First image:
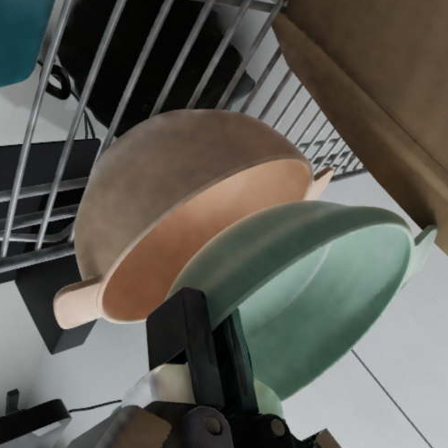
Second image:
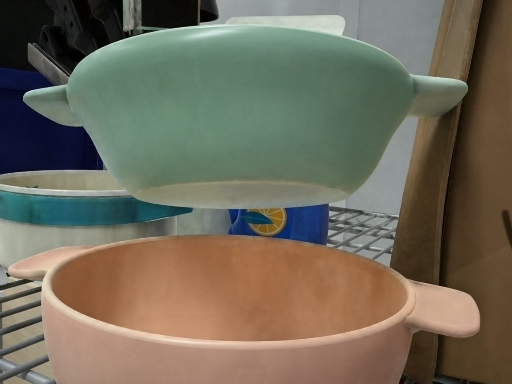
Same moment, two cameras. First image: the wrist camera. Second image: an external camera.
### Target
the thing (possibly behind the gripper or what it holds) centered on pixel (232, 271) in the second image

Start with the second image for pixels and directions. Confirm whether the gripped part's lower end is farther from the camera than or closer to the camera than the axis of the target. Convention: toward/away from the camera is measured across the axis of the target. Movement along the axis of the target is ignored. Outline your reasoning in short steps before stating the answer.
The second image: leading end at x=242, y=198, target at x=232, y=271
The first image: leading end at x=247, y=276, target at x=213, y=248
Let g be the gap along the axis, d the offset away from the second image's camera, and s the offset to the right in the second image
s ≈ 2.2 mm
In the second image it looks 26.1 mm out along the axis: 0.96 g + 0.28 d = 26.1
In the first image it looks 17.9 mm out along the axis: 0.95 g - 0.32 d + 0.07 s = 17.9
Solving: g = 23.2 mm, d = 13.5 mm
Final answer: Farther

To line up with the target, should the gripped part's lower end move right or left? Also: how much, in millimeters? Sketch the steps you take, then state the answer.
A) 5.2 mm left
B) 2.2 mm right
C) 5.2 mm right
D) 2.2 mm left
Leading end at x=242, y=198, target at x=232, y=271
Gap along the axis ≈ 23.3 mm
Pushed straight in, it lands at x=239, y=261
Its miss has a component of 6.3 px right
Scale that way ≈ 2.84 px/mm
Offset = 6.3 / 2.84 = 2.2 mm
Final answer: D

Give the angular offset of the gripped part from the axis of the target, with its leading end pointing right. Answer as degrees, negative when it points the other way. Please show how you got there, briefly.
Leading end at x=242, y=198
30 mm back along its center line: x=242, y=117
If it were straight, that would be at x=245, y=114
The difference has a component of 3.6 px left
At about 2.79 px/mm, that's 3.6 / 2.79 = 1.3 mm
Its rear end leans asin(1.3 / 30) = 2° that way, so its leading end points right
Final answer: 2

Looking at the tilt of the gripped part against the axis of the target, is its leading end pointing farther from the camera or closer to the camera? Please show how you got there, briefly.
If it were straight, the gripped part would be seen about 82° from end-on
It's seen about 97° from end-on
Its rear end leans 97 - 82 = 15° farther from the camera, so its leading end points closer to the camera
Final answer: Closer
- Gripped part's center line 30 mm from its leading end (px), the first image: x=289, y=327
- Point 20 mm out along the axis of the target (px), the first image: x=238, y=282
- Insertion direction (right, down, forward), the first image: [-0.59, -0.71, 0.38]
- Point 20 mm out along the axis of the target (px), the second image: x=235, y=213
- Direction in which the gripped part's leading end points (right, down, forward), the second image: [0.00, 0.99, -0.14]
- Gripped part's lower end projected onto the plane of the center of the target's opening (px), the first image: x=216, y=234
